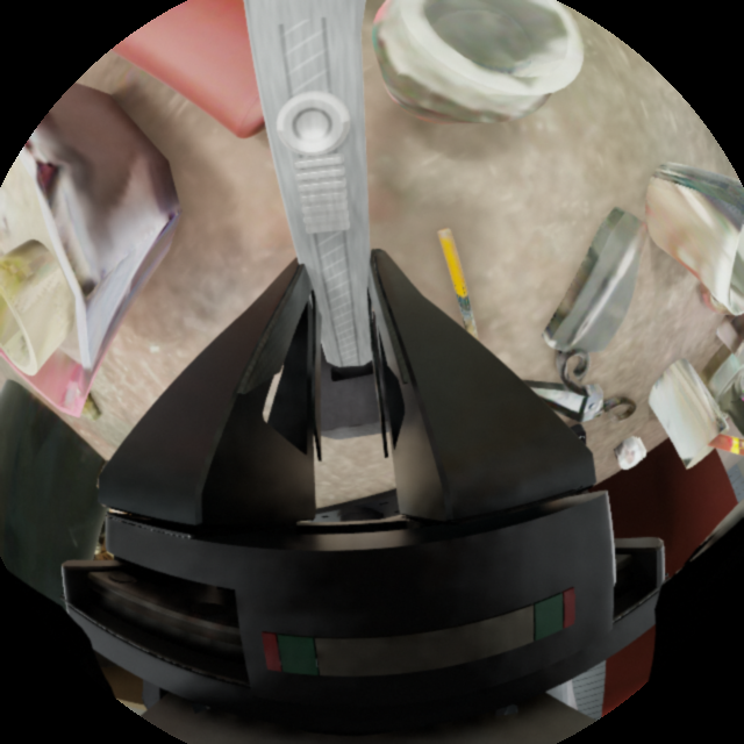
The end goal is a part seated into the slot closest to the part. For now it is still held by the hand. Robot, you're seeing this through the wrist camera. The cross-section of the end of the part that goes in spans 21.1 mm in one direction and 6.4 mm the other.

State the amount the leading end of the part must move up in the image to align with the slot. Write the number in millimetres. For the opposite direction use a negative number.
-3.1

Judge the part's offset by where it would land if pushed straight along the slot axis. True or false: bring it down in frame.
True

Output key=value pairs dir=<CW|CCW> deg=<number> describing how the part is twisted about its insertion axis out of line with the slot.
dir=CW deg=3

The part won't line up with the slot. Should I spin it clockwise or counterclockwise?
Spin it 3° counterclockwise.

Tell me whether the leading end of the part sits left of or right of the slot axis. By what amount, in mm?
left, 0.1 mm

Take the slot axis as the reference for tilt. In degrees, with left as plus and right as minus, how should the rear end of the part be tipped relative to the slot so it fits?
+13°

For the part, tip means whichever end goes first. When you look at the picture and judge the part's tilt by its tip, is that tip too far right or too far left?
The tip is too far left.

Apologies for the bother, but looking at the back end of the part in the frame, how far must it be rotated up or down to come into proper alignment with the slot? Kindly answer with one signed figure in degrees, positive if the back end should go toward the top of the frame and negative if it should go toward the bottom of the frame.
-11°

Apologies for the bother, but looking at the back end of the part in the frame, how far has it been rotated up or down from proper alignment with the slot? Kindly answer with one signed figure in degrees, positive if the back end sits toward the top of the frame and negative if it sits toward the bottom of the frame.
+11°

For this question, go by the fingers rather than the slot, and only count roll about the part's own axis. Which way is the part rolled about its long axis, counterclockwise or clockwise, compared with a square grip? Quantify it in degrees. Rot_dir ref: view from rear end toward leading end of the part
clockwise, 1 degree

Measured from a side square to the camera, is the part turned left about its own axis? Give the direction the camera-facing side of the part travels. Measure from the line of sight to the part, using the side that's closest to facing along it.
yes

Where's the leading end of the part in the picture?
(351, 361)

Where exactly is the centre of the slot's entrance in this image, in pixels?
(353, 370)

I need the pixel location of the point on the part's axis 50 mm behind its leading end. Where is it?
(338, 279)

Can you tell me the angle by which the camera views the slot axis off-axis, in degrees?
25 degrees

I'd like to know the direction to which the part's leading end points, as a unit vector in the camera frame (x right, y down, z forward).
[0.02, 0.49, 0.87]

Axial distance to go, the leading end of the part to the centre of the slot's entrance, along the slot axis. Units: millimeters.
3.3 mm

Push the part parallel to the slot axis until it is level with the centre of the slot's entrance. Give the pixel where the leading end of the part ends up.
(353, 363)

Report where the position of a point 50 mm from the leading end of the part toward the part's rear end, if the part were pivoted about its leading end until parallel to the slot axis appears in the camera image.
(301, 307)
